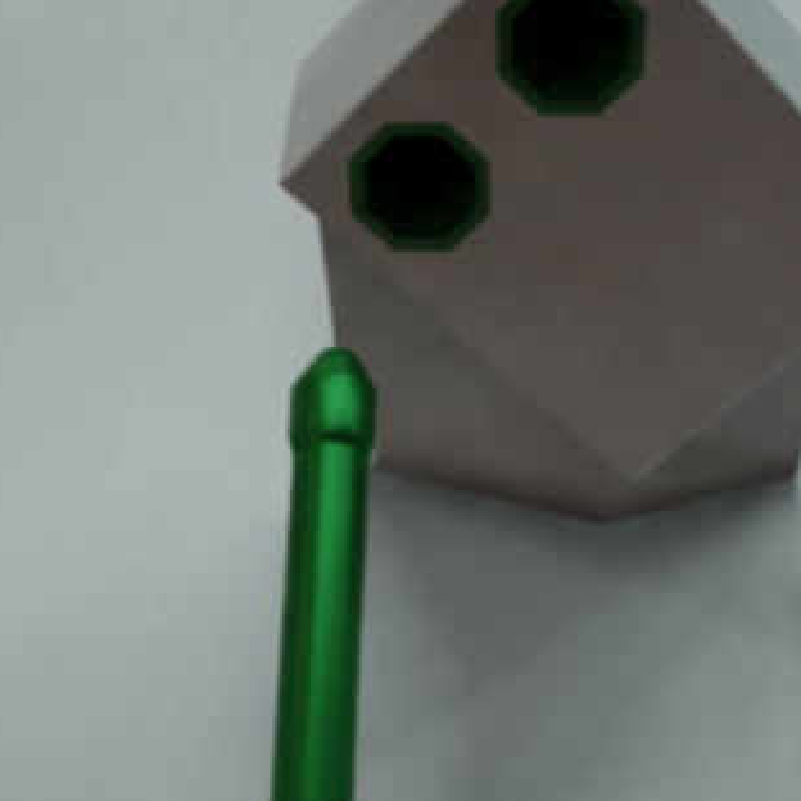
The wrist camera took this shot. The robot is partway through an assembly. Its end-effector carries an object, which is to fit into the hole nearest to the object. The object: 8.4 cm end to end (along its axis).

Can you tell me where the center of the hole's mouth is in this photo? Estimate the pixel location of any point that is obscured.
x=419, y=188
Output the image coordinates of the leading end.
x=337, y=354
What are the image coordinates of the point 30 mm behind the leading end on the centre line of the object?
x=316, y=745
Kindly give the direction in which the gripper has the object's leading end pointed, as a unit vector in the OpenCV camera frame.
[-0.01, -0.93, 0.36]
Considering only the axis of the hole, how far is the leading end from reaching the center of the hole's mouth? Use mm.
27 mm
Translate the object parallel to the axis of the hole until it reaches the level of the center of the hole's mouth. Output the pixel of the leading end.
x=356, y=176
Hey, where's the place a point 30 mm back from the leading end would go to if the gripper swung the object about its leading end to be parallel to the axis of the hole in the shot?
x=307, y=637
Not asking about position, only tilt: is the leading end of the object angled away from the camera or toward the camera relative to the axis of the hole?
Toward
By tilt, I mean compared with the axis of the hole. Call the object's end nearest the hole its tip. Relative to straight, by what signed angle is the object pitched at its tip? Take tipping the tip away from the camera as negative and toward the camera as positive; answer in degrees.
+23.7°
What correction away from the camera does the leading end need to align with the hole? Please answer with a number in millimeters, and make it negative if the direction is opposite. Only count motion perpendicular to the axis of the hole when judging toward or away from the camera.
0
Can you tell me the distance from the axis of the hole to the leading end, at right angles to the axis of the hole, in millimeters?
5 mm
